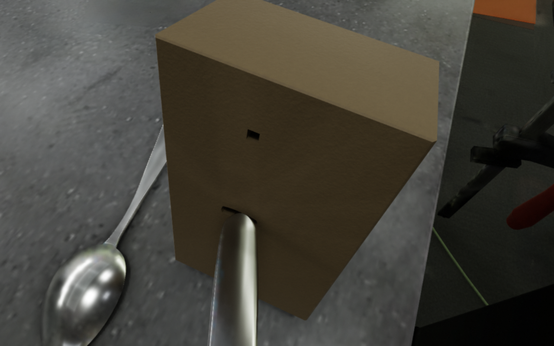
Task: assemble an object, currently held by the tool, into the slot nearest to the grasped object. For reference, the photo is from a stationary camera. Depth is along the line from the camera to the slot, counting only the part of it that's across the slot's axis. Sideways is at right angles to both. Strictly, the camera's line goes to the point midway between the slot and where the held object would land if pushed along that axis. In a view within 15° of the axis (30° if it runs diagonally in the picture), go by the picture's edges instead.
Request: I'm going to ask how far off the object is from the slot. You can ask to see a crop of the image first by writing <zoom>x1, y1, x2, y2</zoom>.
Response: <zoom>150, 170, 300, 320</zoom>
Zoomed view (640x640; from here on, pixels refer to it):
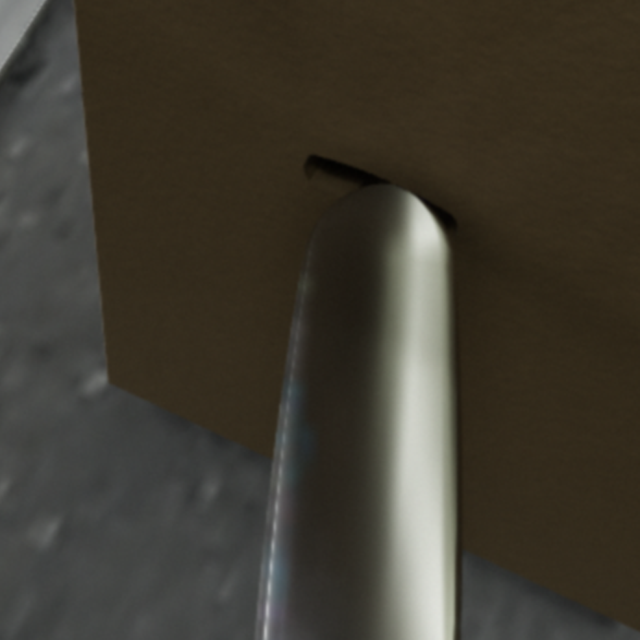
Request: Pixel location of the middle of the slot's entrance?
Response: (380, 196)
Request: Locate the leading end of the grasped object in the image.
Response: (385, 193)
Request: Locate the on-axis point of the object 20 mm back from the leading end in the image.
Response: (373, 415)
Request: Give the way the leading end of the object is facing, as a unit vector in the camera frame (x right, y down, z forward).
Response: [-0.05, -0.60, 0.80]
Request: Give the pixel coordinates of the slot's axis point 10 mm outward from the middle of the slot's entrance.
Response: (320, 297)
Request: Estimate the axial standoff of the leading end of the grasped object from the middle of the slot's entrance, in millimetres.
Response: 1.1
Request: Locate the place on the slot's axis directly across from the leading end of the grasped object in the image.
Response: (374, 206)
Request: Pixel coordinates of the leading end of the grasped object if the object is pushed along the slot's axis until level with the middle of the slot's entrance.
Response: (392, 182)
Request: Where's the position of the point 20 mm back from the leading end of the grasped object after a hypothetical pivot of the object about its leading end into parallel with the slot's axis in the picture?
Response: (252, 415)
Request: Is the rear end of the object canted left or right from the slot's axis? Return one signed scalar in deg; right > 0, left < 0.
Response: 19
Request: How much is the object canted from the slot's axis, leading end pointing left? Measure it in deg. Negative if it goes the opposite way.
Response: 19
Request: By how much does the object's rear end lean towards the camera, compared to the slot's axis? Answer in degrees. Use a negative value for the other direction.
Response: 15
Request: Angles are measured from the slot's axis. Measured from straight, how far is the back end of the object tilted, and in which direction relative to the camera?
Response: 15°, toward the camera
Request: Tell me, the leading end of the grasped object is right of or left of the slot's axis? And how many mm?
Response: 0.2 mm right
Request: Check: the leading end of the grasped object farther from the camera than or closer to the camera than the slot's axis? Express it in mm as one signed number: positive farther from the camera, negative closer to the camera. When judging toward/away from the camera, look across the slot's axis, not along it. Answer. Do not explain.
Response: -2.4
